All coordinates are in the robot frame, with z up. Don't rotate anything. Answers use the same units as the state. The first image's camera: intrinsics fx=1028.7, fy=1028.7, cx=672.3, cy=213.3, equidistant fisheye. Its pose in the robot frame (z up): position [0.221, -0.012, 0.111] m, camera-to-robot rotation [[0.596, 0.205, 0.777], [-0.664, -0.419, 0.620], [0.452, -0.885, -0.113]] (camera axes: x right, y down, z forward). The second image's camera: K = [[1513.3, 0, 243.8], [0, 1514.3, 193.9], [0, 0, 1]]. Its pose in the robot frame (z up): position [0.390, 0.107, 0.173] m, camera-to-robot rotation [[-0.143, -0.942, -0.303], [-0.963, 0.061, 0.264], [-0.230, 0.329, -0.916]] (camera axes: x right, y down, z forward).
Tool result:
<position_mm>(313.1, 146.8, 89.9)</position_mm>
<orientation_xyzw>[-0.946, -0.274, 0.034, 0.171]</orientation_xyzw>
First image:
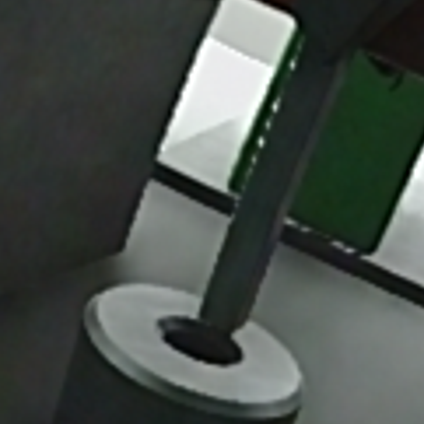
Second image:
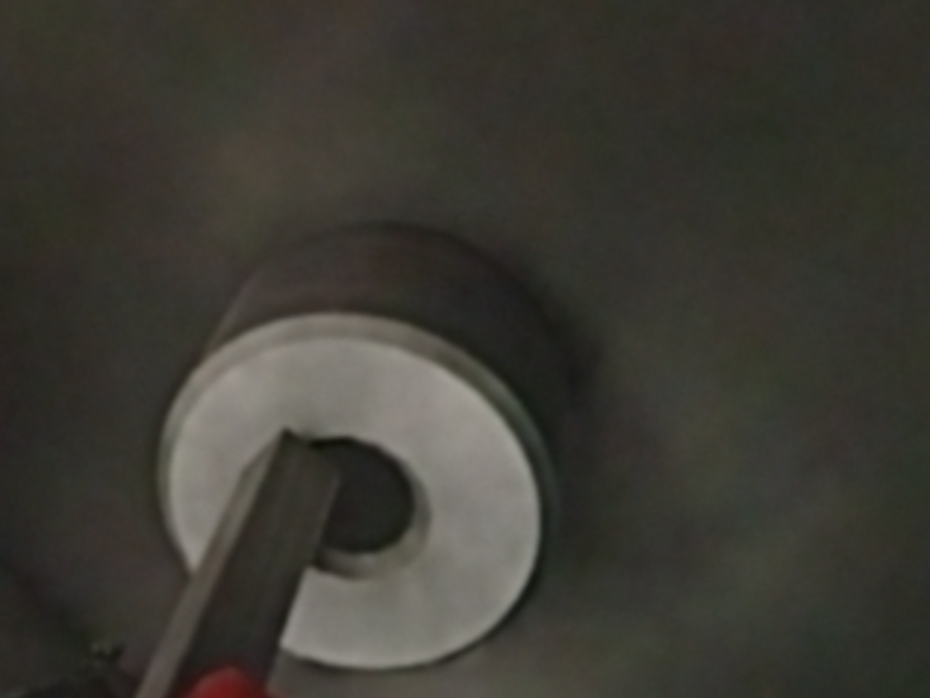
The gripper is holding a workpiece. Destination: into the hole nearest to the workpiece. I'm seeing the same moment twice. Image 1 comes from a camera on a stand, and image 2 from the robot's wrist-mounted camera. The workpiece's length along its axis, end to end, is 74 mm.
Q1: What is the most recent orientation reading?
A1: [-0.946, -0.274, 0.034, 0.171]
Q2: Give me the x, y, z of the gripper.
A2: (313.1, 146.8, 89.9)
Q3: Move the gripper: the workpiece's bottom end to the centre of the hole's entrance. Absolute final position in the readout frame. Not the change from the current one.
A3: (307.2, 141.7, 88.2)
